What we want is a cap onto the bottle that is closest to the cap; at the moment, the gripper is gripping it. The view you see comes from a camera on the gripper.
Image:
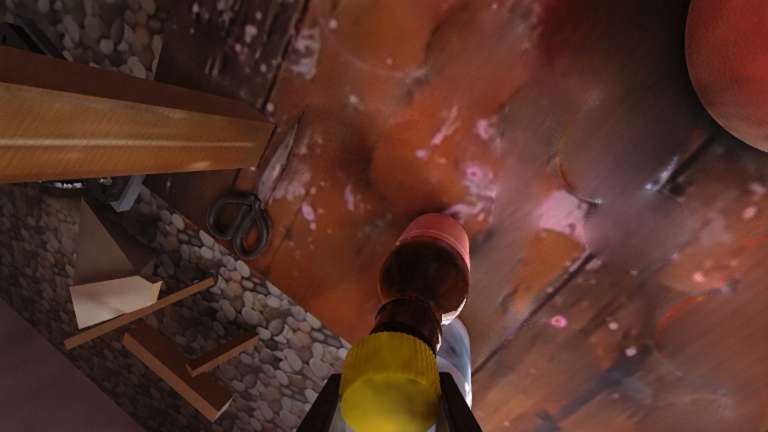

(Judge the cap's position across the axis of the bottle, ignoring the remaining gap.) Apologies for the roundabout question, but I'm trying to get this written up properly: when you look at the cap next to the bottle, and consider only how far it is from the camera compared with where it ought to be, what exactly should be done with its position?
Move it closer to the camera

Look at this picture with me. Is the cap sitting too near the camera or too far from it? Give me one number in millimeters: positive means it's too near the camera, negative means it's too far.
-2 mm

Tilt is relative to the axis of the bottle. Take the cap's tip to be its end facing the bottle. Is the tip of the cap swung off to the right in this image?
No.

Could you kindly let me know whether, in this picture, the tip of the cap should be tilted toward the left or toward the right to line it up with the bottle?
The tip should be tilted toward the right.

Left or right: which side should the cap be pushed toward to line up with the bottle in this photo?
right

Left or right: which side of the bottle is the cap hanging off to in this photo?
left

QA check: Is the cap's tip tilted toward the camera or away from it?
The tip is tilted 5° toward the camera.

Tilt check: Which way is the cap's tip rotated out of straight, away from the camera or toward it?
The tip is rotated 5° toward the camera.

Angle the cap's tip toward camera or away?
away
